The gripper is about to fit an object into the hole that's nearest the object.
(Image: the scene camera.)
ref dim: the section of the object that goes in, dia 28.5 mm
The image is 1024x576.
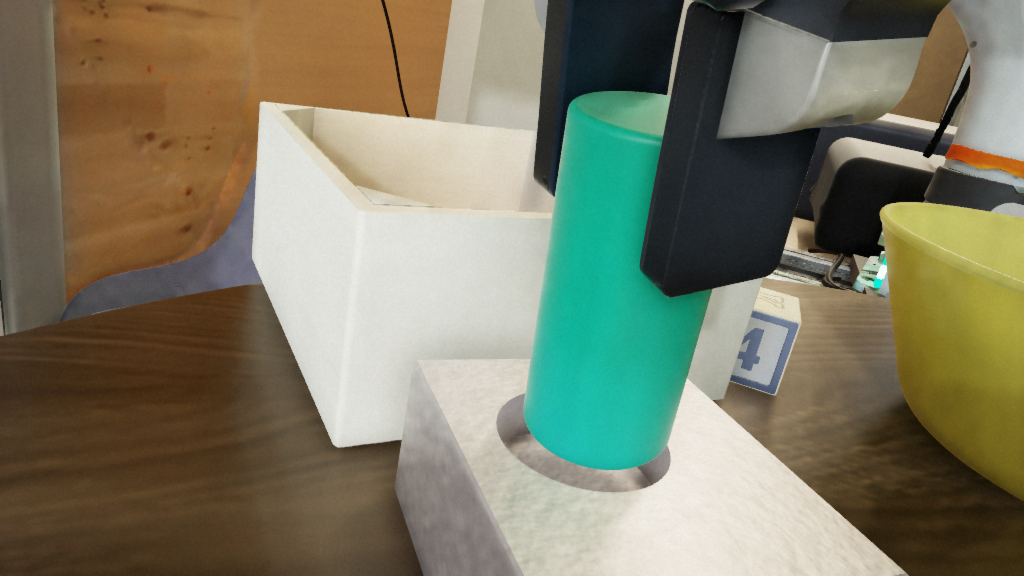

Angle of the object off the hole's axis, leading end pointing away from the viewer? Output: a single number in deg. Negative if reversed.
9

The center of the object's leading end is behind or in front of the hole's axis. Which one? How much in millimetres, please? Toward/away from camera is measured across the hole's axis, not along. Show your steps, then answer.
Leading end at x=595, y=420, hole at x=583, y=435
Gap along the axis ≈ 2.4 mm
Pushed straight in, it lands at x=592, y=431
Its miss has a component of 6.5 px away from the viewer
Scale that way ≈ 2.66 px/mm
Offset = 6.5 / 2.66 = 2.4 mm
Final answer: behind, 2.4 mm

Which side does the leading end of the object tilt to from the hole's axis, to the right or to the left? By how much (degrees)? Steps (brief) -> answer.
Leading end at x=595, y=420
50 mm back along its center line: x=646, y=174
If it were straight, that would be at x=661, y=167
The difference has a component of 13.0 px to the left
At about 6.18 px/mm, that's 13.0 / 6.18 = 2.1 mm
Its top leans asin(2.1 / 50) = 2° that way, so its leading end points to the right
Final answer: right, 2 degrees
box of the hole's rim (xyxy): [496, 389, 670, 492]
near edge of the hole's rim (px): x=569, y=485
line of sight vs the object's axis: 52 degrees
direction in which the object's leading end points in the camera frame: [-0.10, 0.87, 0.48]
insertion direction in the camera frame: [-0.18, 0.92, 0.35]
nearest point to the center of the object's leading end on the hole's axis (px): x=586, y=424
